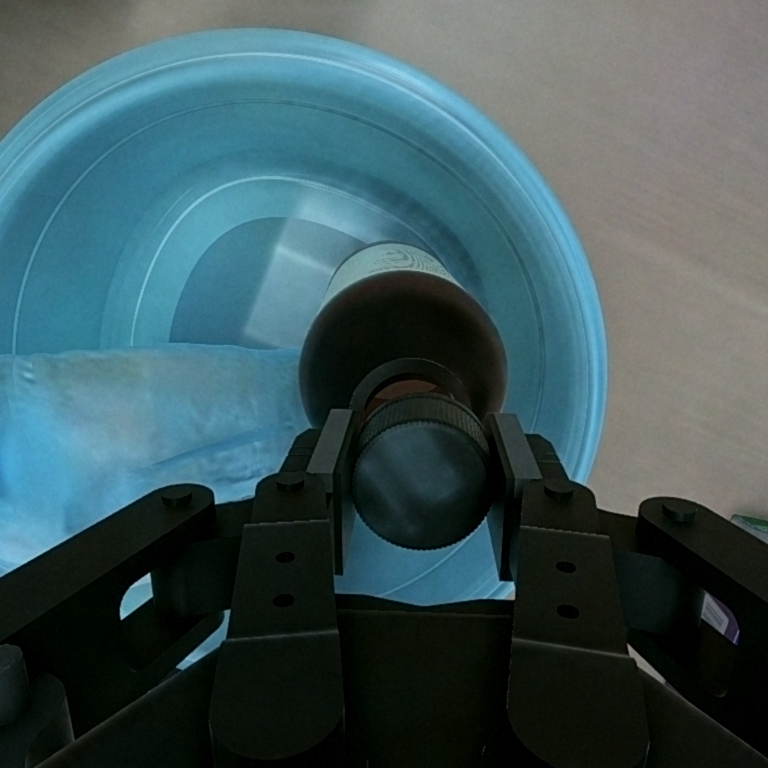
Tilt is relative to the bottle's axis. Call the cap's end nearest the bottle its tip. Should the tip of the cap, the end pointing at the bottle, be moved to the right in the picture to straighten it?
No
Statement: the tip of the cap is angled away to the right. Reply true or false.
true
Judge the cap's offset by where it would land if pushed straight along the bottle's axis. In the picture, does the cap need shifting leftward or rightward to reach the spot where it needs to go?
It needs shifting leftward.
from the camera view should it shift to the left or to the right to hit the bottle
to the left
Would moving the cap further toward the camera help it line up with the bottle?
Yes
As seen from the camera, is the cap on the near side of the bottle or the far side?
far
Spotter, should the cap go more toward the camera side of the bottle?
Yes
